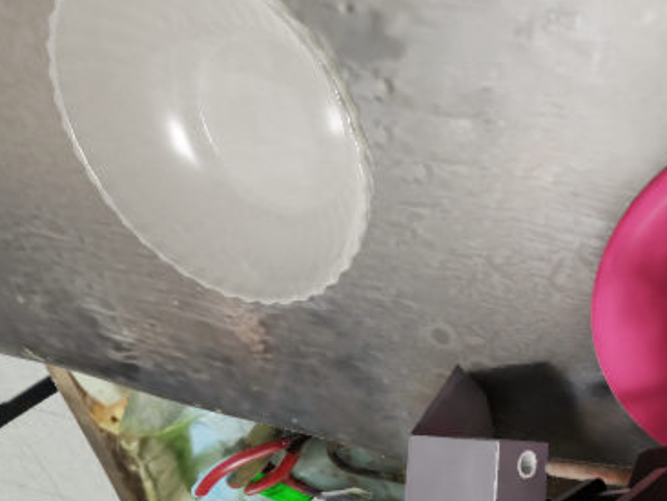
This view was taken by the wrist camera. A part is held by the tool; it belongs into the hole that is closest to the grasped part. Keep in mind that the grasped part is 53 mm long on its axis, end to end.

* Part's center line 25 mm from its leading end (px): (614, 474)
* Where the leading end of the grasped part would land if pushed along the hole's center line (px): (534, 464)
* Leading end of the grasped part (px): (547, 466)
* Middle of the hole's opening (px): (527, 464)

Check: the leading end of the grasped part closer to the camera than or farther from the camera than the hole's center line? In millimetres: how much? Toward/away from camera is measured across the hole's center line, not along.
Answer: Farther, 3.2 mm

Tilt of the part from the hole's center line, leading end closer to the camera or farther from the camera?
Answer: Farther
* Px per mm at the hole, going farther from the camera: 2.1
